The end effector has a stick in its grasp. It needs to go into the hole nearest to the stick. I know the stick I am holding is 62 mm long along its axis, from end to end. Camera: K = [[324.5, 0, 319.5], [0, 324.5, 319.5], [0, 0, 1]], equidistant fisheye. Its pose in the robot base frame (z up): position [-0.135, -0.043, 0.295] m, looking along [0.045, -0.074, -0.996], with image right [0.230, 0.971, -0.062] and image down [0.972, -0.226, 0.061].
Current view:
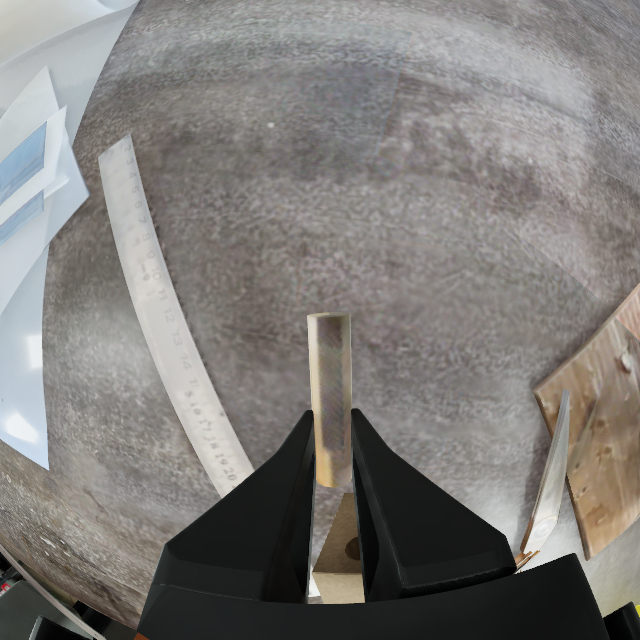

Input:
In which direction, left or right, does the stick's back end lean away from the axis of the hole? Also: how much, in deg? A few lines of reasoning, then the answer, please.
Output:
Leading end at (334, 477)
50 mm back along its center line: (329, 350)
If it were straight, that would be at (302, 352)
The difference has a component of 26.4 px right
At about 2.97 px/mm, that's 26.4 / 2.97 = 8.9 mm
Its back end leans asin(8.9 / 50) = 10° that way, so its leading end points left
So: 10 degrees right
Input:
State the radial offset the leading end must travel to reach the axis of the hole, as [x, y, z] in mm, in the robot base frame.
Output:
[0.0, 5.9, 8.0]
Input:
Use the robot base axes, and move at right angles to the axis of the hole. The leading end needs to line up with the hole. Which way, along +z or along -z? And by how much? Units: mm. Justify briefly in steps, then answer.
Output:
Move right ≈ 4.8 mm, along [0.00, 0.99, -0.13]
Move to the far side ≈ -8.7 mm, along [0.00, -0.13, -0.99]
z: 4.8 × -0.13 + -8.7 × -0.99 = 8.0 mm
So: 8.0 mm +z
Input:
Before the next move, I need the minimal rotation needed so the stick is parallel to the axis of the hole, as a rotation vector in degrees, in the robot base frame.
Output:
[0, -4, 11]
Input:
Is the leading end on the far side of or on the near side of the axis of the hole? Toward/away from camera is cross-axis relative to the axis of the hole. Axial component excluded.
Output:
Far side
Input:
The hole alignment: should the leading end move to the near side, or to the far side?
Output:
Near side
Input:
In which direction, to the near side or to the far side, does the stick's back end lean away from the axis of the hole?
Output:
Near side
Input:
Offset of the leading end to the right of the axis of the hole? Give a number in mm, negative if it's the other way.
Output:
-4.8
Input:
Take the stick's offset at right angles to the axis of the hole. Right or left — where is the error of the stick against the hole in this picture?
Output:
Left
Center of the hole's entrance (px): (365, 546)
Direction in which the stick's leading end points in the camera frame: [0.05, 0.99, 0.13]
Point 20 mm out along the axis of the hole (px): (356, 511)
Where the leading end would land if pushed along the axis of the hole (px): (350, 537)
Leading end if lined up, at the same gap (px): (349, 485)
